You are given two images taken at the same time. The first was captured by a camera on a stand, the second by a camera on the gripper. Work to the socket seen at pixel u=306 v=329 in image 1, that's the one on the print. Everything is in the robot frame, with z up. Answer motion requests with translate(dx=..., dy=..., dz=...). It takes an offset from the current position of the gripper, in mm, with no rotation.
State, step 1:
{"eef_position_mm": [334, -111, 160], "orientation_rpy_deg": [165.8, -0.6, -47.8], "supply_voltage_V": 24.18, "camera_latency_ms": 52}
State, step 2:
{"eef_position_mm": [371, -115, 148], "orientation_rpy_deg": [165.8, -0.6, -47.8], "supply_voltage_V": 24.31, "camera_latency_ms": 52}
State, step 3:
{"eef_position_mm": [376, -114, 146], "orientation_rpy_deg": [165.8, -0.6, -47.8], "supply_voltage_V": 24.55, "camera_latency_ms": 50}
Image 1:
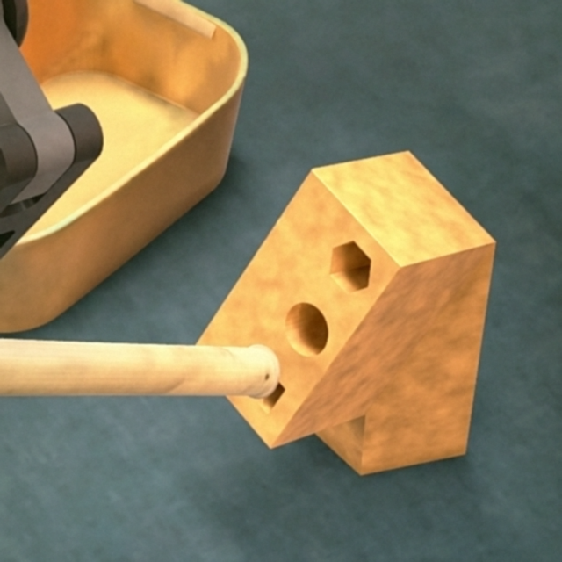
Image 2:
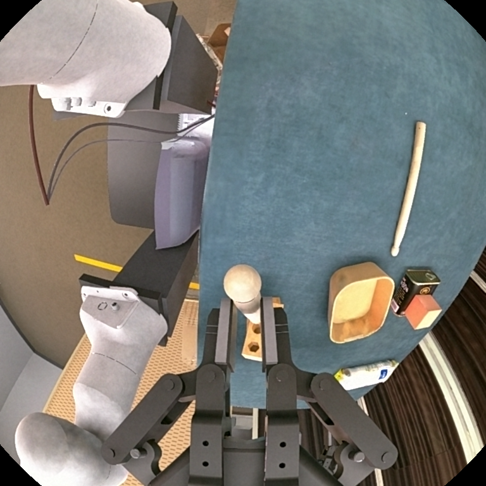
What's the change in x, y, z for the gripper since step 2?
[5, 1, -2]
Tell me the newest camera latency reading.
50 ms
